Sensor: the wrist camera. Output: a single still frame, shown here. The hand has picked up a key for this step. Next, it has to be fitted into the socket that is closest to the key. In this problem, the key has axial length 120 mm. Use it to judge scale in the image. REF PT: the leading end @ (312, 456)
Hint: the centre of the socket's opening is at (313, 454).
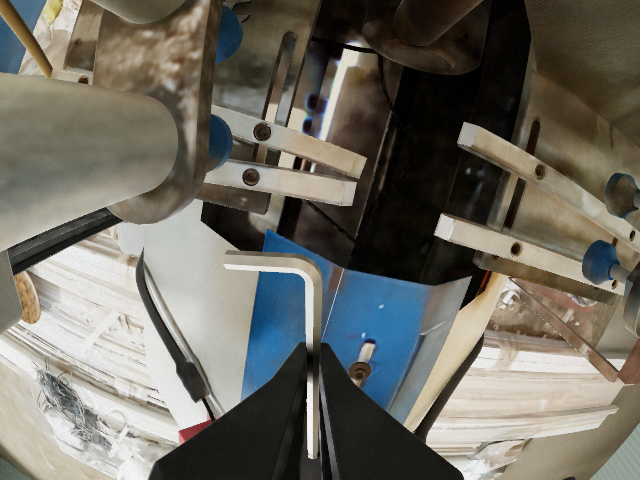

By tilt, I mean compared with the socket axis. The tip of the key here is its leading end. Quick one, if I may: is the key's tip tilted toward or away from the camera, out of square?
Away

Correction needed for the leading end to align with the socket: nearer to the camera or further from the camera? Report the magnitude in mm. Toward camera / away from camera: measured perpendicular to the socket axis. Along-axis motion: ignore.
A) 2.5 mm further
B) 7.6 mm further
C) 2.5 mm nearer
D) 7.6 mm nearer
B

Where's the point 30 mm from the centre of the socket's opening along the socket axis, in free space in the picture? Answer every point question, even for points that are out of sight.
(314, 421)

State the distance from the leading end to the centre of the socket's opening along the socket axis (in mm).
9.0

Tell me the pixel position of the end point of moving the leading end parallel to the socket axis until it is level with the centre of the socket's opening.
(312, 464)

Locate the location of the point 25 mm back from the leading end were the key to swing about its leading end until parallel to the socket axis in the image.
(313, 428)
